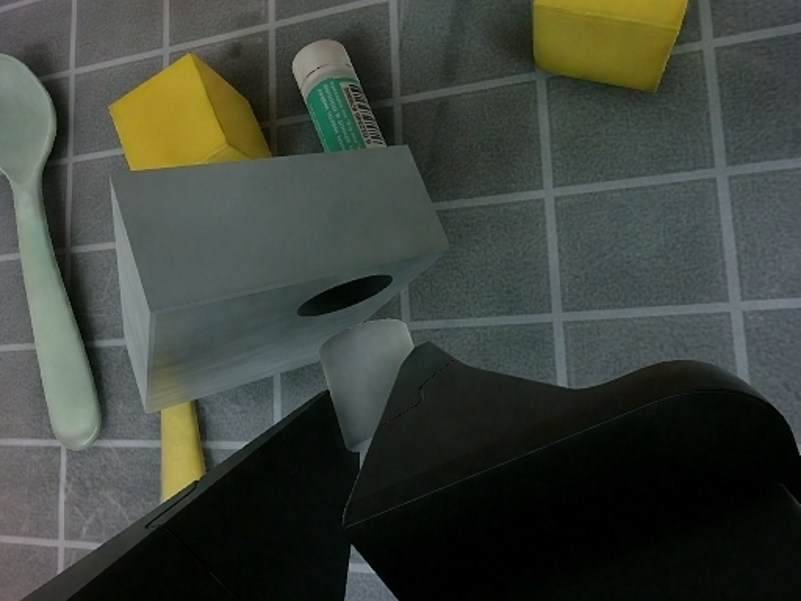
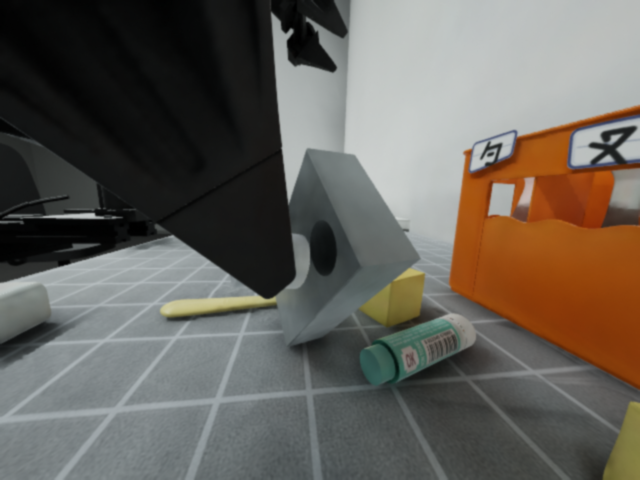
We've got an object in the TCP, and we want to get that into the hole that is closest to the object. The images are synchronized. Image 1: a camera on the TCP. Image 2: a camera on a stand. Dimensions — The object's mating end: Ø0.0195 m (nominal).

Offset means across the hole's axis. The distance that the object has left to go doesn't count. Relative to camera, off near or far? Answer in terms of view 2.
Far
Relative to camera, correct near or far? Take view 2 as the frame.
Near
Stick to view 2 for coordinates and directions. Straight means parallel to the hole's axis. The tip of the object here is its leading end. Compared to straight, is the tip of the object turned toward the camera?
No
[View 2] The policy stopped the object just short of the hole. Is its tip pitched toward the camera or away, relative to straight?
Its tip is pitched away from the camera.
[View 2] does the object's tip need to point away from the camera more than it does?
no
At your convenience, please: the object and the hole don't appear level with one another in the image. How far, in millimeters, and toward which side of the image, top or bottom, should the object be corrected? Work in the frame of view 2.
Toward the top, 4 mm
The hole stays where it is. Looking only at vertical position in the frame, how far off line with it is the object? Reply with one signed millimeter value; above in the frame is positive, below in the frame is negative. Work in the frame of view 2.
-4 mm
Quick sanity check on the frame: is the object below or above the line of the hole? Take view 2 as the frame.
Below
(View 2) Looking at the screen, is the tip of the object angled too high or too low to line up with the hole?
Too low
